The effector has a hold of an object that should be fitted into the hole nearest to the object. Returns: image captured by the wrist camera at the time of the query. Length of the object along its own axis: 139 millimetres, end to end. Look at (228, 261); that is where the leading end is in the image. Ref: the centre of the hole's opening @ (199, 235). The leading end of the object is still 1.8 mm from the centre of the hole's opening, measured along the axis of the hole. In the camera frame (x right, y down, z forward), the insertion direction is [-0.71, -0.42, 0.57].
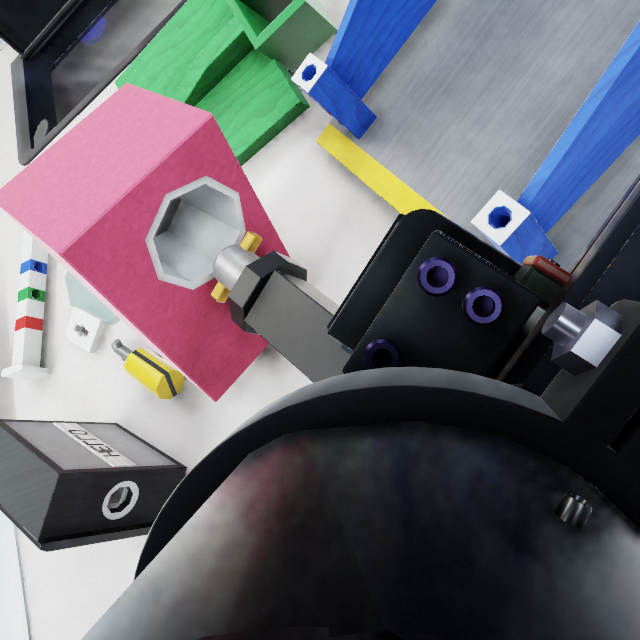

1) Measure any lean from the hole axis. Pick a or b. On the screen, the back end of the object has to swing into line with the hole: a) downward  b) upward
b
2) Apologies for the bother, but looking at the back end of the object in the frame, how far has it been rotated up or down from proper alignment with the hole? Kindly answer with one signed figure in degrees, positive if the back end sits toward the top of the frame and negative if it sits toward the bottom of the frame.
-7°
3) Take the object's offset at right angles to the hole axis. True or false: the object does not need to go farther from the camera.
True
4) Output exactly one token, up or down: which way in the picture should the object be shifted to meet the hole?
up
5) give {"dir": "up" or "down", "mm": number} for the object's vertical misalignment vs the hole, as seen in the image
{"dir": "down", "mm": 3}
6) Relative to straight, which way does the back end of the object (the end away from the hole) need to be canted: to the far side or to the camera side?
Camera side
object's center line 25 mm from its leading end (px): (272, 297)
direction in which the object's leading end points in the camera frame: [-0.68, -0.54, 0.49]
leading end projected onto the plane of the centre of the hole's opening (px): (225, 259)
